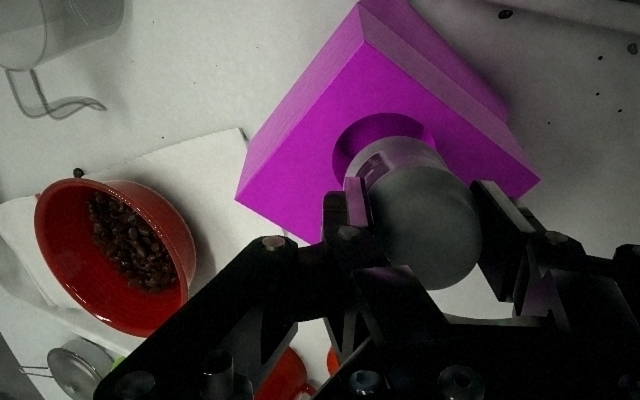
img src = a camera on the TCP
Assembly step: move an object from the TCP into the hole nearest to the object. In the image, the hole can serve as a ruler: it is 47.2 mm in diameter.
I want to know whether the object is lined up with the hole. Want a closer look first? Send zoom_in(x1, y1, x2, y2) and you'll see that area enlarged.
zoom_in(200, 0, 580, 380)
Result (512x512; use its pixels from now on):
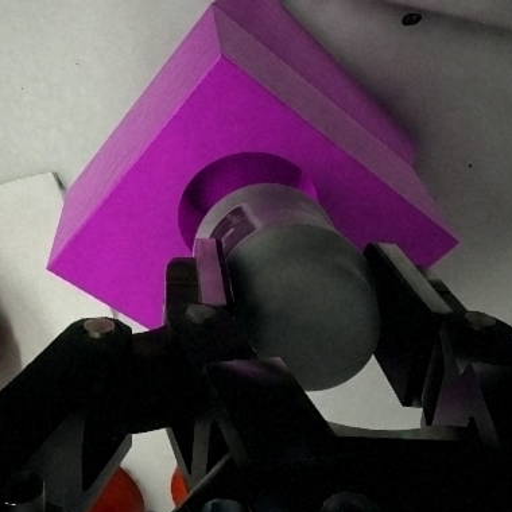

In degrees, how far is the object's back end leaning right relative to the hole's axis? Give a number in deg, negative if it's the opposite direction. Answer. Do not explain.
+6

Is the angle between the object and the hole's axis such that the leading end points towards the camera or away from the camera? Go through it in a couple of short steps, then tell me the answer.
Leading end at (264, 254)
50 mm back along its center line: (296, 303)
If it were straight, that would be at (286, 367)
The difference has a component of 52.4 px towards the camera
At about 3.15 px/mm, that's 52.4 / 3.15 = 16.6 mm
Its back end leans asin(16.6 / 50) = 19° that way, so its leading end points away from the camera
Final answer: Away
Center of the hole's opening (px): (247, 216)
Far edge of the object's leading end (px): (279, 320)
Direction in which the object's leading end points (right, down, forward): [0.00, -0.25, 0.97]
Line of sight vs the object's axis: 16°
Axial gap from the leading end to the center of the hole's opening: 24.9 mm
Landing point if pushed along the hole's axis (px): (256, 213)
